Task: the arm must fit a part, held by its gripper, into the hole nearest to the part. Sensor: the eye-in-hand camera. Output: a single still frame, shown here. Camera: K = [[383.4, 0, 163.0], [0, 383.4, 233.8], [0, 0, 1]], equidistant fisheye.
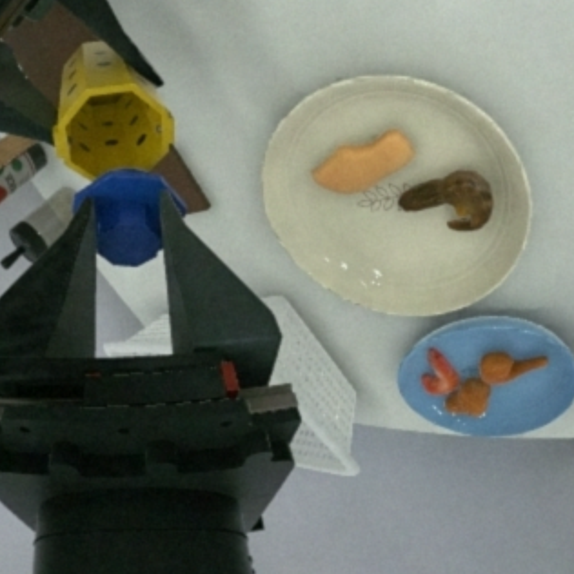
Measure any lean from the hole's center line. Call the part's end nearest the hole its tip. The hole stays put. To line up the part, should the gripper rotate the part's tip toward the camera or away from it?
Rotate the tip 4° away from the camera.

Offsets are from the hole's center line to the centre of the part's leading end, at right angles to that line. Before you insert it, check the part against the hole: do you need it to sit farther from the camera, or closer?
Closer

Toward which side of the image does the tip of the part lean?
Right

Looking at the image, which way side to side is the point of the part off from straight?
Right

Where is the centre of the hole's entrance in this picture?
(115, 137)

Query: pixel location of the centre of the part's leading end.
(127, 199)

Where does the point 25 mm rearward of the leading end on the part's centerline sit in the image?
(128, 239)

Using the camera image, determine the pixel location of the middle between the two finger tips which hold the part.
(129, 225)

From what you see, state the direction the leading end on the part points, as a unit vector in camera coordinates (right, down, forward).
[-0.08, -0.71, 0.70]

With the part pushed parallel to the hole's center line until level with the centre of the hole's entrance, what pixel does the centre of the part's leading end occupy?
(125, 190)

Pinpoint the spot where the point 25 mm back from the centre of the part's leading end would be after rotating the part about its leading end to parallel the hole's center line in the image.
(136, 234)
